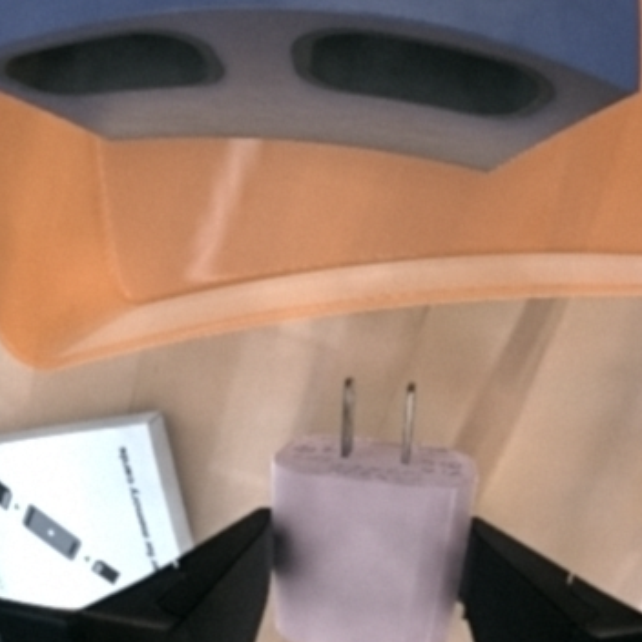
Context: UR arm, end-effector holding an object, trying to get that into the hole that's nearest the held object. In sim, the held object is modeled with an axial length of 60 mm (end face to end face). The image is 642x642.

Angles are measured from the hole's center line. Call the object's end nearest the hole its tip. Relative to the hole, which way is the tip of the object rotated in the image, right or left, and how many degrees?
Left, 6 degrees

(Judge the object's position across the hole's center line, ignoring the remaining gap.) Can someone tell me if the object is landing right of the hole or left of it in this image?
It's landing right of it.

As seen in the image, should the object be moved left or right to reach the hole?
Left

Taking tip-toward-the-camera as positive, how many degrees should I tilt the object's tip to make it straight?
3 degrees

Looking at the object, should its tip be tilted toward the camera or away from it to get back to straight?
toward

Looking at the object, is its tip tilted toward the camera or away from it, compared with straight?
away
